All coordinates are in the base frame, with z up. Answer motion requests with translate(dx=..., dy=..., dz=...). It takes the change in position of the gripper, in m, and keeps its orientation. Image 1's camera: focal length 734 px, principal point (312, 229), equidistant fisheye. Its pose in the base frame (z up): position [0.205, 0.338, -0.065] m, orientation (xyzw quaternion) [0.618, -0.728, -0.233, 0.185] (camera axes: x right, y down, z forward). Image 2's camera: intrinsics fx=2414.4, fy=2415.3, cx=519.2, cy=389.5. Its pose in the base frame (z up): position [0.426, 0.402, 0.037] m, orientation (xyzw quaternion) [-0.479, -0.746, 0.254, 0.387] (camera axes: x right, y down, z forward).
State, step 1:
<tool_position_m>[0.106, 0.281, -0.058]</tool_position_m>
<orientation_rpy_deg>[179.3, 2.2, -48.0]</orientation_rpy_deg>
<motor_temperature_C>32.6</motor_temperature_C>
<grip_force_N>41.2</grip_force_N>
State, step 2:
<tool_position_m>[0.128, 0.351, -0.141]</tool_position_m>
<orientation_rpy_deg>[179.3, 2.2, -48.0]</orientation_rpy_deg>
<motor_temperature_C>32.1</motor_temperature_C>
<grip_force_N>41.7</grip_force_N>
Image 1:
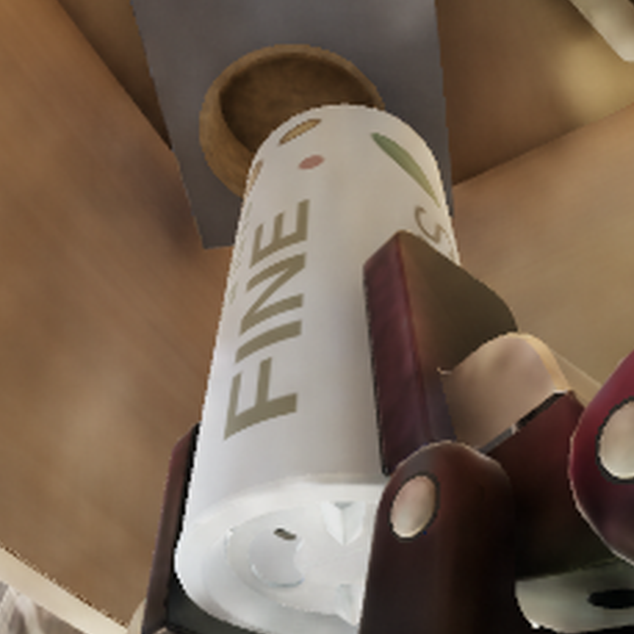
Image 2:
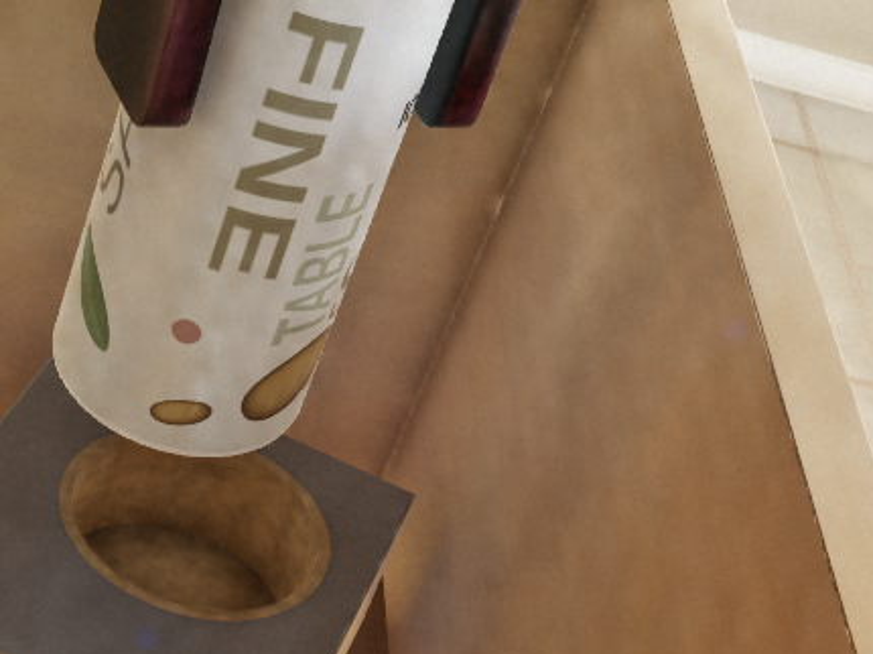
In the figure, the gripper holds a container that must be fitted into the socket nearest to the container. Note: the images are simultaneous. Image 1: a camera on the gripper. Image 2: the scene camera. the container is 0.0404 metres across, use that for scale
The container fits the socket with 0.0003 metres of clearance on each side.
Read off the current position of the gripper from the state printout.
[0.128, 0.351, -0.141]
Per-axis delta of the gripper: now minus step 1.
[0.022, 0.070, -0.083]
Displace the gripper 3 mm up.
translate(dx=0.000, dy=0.000, dz=0.003)
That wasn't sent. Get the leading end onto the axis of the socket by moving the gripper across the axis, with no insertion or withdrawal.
translate(dx=0.003, dy=0.011, dz=0.000)
